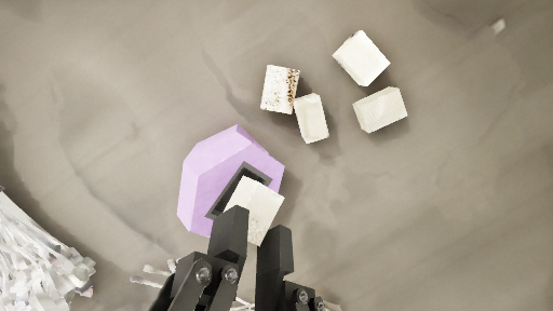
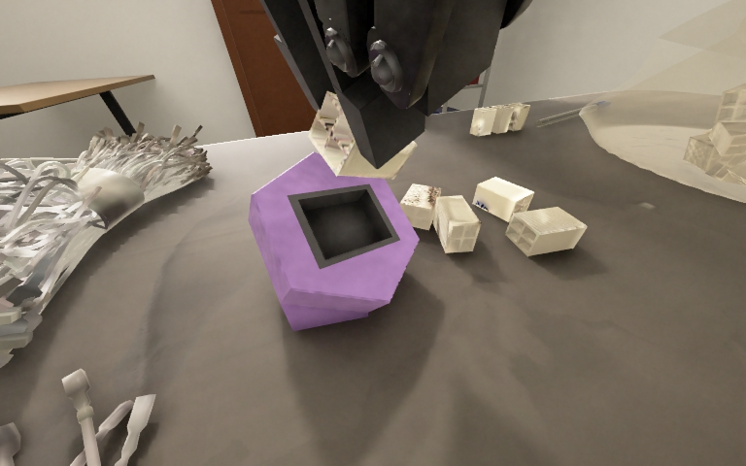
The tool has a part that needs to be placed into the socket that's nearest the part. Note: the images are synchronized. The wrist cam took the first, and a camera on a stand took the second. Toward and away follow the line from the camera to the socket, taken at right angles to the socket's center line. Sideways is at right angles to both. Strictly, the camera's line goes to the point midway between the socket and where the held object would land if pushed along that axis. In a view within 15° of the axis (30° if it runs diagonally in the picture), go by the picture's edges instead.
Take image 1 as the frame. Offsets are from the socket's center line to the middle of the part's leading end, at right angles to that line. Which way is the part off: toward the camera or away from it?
Toward the camera, 11.9 mm.
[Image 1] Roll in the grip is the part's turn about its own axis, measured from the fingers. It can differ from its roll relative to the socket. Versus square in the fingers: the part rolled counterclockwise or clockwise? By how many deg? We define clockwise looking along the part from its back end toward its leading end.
Clockwise, 1°
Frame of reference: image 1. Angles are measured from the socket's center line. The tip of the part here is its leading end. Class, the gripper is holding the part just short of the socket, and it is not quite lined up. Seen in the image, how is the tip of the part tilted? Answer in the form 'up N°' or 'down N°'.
down 8°
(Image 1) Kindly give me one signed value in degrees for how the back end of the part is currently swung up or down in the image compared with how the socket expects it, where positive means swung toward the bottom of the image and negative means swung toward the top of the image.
-8°
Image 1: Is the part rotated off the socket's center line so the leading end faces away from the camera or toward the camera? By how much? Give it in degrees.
Away, 13°
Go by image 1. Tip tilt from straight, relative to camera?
13° away from the camera.
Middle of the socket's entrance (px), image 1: (240, 196)
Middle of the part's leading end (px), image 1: (243, 205)
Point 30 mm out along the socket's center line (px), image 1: (274, 228)
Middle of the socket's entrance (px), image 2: (348, 219)
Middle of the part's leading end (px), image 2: (353, 159)
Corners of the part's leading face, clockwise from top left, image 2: (307, 136), (365, 148), (393, 180), (336, 176)
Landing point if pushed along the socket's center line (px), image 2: (335, 191)
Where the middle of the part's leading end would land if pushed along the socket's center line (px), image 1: (226, 188)
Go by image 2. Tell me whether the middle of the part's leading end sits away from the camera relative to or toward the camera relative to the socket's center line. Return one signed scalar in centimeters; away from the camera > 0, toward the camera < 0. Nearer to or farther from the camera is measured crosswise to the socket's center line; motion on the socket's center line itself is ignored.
+0.75
